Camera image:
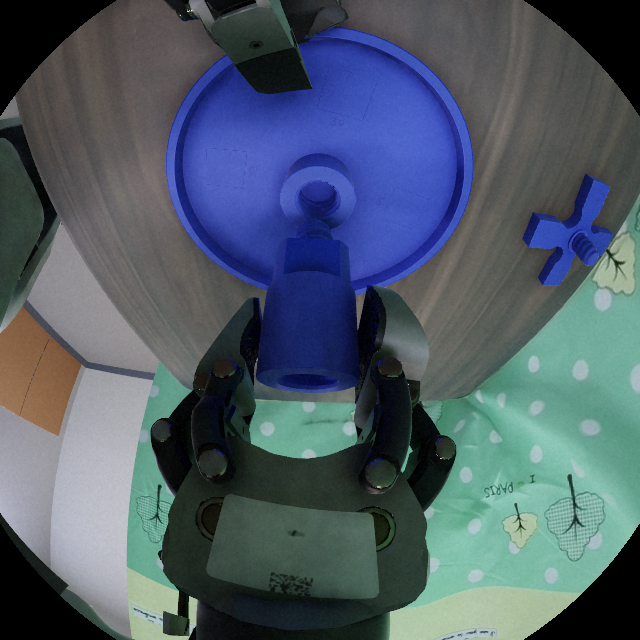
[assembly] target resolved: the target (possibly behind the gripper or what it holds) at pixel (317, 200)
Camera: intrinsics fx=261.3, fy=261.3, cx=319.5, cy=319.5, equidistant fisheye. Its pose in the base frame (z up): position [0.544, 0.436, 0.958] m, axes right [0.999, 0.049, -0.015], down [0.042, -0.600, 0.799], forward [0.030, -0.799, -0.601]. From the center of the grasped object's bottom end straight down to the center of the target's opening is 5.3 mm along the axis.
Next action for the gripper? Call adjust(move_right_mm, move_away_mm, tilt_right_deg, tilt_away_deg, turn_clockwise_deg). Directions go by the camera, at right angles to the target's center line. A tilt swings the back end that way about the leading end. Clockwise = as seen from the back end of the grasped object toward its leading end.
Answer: adjust(1.2, -17.1, 0, -9, 0)
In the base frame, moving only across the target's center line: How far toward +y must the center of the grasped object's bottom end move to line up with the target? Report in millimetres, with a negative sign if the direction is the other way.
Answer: 17.1
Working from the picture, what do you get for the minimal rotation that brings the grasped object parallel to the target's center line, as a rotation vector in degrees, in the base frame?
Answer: [-9, 0, 0]
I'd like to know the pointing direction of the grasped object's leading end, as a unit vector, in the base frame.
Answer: [0.00, 0.16, -0.99]
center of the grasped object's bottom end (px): (314, 229)
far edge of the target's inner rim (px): (316, 219)
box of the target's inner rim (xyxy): [295, 180, 340, 219]
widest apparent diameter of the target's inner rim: 45 px
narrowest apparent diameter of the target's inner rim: 39 px
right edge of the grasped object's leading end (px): (329, 230)
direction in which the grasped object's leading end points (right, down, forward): [0.02, -0.88, 0.47]
